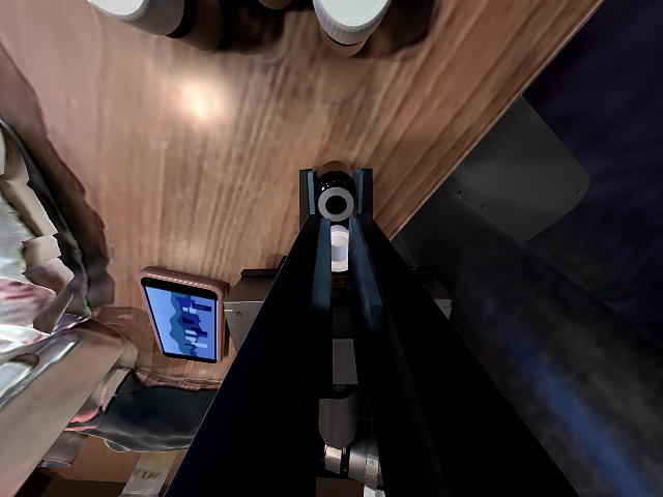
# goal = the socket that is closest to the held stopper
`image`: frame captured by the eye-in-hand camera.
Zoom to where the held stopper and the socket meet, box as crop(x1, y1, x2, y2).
crop(270, 180, 380, 290)
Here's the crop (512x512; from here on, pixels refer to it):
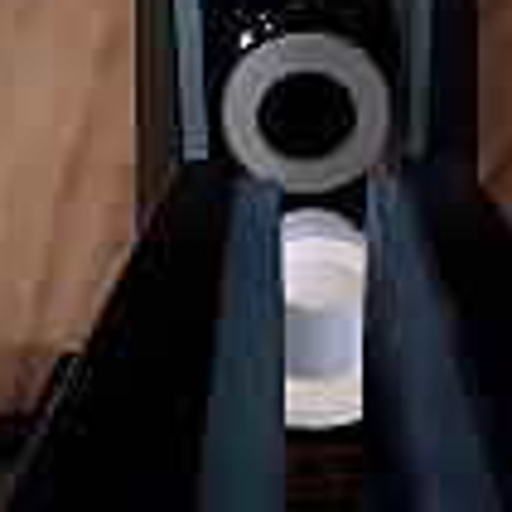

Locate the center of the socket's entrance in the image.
(307, 119)

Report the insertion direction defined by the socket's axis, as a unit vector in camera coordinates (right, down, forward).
[0.00, -0.59, 0.81]

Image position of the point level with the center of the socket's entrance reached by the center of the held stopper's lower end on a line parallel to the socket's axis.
(304, 118)

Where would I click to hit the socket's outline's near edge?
(305, 72)

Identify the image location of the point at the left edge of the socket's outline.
(258, 122)

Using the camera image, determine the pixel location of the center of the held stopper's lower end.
(310, 261)

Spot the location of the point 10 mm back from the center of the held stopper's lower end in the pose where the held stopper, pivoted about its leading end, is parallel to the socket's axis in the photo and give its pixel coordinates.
(313, 330)

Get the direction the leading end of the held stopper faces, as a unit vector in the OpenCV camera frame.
[-0.01, -0.52, 0.85]

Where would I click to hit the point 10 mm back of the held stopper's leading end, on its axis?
(314, 322)

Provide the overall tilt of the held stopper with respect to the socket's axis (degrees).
4
